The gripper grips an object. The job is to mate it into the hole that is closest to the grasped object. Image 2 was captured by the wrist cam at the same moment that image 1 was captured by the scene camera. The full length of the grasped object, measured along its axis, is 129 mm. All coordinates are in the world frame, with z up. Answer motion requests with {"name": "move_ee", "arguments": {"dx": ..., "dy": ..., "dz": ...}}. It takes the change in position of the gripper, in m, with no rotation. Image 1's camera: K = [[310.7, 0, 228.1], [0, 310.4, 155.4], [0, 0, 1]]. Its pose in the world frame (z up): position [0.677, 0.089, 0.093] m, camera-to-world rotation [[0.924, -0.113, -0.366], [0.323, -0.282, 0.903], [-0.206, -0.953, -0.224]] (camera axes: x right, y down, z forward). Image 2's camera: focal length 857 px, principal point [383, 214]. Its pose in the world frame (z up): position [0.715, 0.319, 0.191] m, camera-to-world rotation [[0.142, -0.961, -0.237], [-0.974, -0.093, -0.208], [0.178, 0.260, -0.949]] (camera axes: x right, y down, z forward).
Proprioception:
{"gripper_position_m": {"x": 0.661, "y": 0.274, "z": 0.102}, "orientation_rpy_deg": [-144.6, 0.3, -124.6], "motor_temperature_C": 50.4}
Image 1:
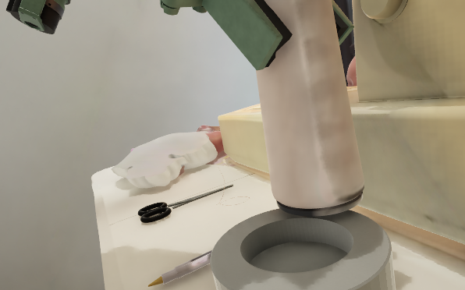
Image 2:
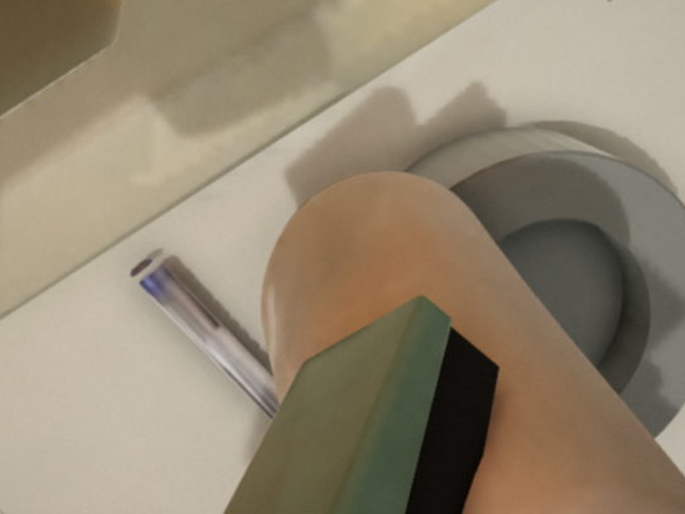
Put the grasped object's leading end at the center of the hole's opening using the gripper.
{"name": "move_ee", "arguments": {"dx": -0.010, "dy": -0.046, "dz": -0.003}}
